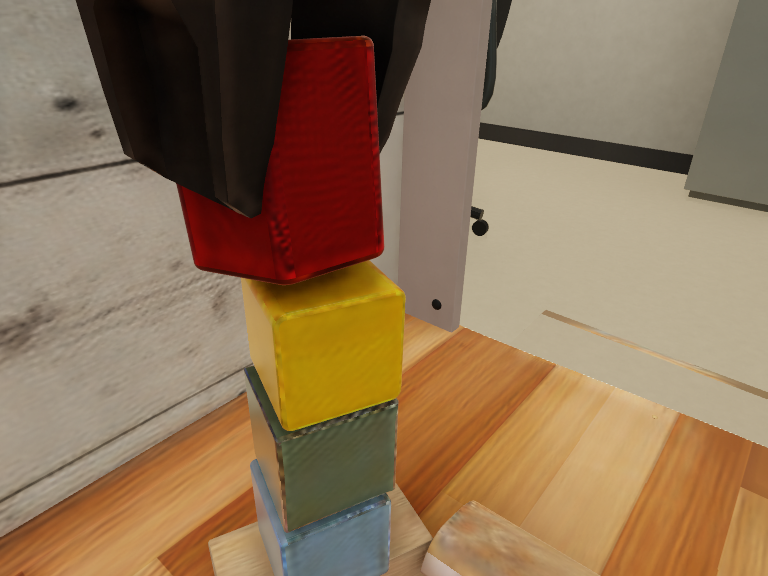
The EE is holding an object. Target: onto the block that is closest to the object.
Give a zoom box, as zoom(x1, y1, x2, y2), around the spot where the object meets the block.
zoom(100, 10, 460, 370)
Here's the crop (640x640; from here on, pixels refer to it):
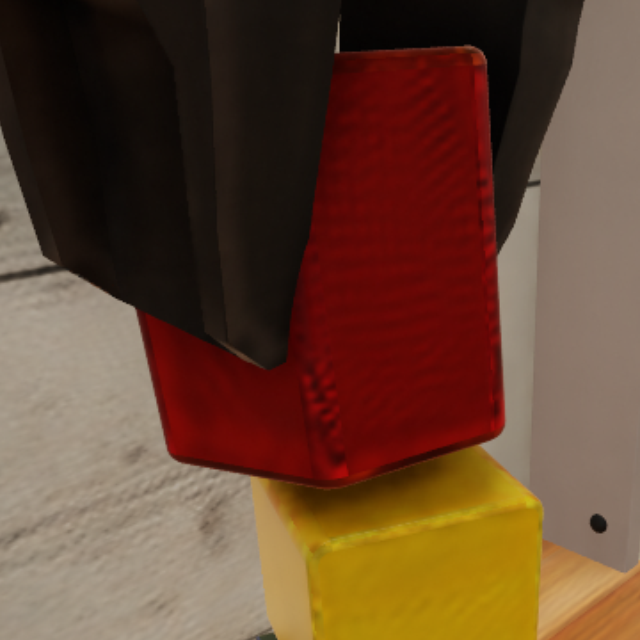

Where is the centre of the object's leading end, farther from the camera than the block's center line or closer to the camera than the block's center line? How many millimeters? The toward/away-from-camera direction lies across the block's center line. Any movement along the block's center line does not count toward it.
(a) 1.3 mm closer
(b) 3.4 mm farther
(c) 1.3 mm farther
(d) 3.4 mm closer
b

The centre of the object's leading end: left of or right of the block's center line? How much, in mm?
Left, 4.8 mm

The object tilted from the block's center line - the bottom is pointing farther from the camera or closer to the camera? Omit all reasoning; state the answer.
Closer

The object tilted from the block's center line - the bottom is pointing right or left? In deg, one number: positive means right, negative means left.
4

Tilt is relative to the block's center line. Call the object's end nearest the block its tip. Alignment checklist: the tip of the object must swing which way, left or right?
left
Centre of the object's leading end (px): (347, 420)
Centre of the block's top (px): (388, 466)
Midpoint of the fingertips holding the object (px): (312, 277)
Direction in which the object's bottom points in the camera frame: [0.05, 0.90, 0.43]
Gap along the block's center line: 4.9 mm
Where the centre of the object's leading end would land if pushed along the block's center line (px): (349, 456)
